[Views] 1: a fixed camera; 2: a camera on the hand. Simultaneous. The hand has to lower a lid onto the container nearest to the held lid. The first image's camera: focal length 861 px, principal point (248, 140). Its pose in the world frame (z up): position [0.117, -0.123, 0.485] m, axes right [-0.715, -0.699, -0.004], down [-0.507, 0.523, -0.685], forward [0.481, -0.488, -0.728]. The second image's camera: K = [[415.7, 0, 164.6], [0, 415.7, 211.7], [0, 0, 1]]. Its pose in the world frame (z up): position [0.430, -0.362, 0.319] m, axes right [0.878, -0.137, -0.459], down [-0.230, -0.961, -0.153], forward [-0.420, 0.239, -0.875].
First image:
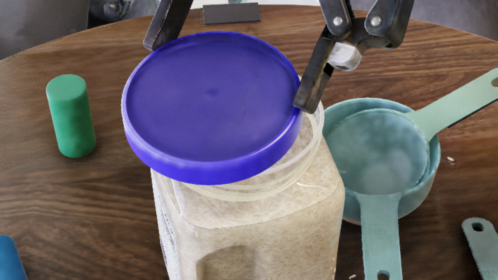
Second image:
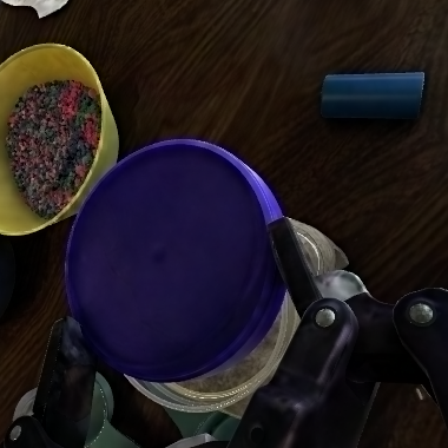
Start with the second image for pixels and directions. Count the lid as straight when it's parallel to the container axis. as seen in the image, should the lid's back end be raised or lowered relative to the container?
it should be lowered.

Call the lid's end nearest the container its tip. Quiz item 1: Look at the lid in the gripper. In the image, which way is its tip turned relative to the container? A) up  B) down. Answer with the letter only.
B

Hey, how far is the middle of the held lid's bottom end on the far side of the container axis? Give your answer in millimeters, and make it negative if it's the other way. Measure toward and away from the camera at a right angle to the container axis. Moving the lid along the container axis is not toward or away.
-1

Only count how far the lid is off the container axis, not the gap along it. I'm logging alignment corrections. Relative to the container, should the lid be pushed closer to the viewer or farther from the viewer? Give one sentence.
It should be pushed farther from the viewer.

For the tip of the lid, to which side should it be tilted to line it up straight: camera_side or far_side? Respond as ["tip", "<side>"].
["tip", "far_side"]

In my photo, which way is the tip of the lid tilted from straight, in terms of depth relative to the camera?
Toward the camera
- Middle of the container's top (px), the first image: (242, 113)
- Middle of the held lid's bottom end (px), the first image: (213, 113)
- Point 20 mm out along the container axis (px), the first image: (242, 86)
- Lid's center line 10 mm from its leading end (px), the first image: (211, 100)
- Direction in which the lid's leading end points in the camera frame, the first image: [0.06, 0.62, 0.79]
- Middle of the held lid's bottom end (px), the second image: (175, 257)
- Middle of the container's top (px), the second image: (183, 301)
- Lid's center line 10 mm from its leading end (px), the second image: (164, 254)
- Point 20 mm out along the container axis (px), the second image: (161, 303)
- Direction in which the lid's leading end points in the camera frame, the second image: [0.49, 0.24, 0.84]
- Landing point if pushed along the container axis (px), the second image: (185, 259)
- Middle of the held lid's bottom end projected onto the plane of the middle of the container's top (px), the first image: (214, 126)

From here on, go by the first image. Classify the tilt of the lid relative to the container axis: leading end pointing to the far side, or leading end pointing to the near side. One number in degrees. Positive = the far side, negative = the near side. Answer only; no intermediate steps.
5
